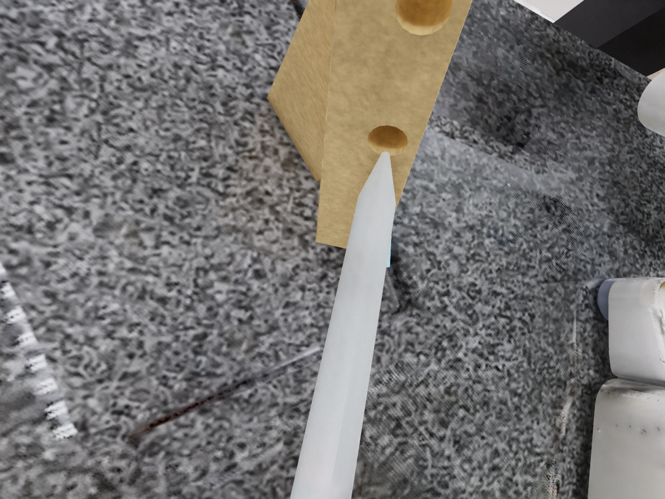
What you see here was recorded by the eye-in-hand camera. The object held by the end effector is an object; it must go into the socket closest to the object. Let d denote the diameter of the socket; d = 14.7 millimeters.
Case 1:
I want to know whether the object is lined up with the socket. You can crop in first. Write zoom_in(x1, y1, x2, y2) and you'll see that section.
zoom_in(290, 80, 510, 300)
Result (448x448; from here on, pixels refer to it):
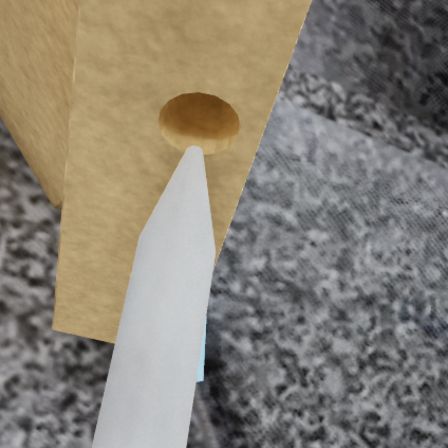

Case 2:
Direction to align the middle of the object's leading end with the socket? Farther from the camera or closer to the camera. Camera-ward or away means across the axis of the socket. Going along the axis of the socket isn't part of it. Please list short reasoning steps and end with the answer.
Leading end at (194, 151), socket at (198, 124)
Gap along the axis ≈ 4.5 mm
Pushed straight in, it lands at (198, 133)
Its miss has a component of 8.9 px farther from the camera
Scale that way ≈ 4.12 px/mm
Offset = 8.9 / 4.12 = 2.2 mm
Final answer: closer

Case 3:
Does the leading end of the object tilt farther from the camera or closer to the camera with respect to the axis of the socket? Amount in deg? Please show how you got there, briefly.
Leading end at (194, 151)
50 mm back along its center line: (148, 396)
If it were straight, that would be at (147, 393)
The difference has a component of 3.6 px farther from the camera
At about 3.11 px/mm, that's 3.6 / 3.11 = 1.2 mm
Its back end leans asin(1.2 / 50) = 1° that way, so its leading end points closer to the camera
Final answer: closer, 1 degree

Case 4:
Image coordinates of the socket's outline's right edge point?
(239, 131)

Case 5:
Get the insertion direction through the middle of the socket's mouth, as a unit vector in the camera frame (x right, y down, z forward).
[0.21, -0.84, 0.50]

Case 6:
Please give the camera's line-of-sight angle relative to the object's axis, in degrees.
47 degrees

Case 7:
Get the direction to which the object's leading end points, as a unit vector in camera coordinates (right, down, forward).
[0.20, -0.85, 0.48]

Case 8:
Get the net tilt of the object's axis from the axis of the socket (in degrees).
1 degree
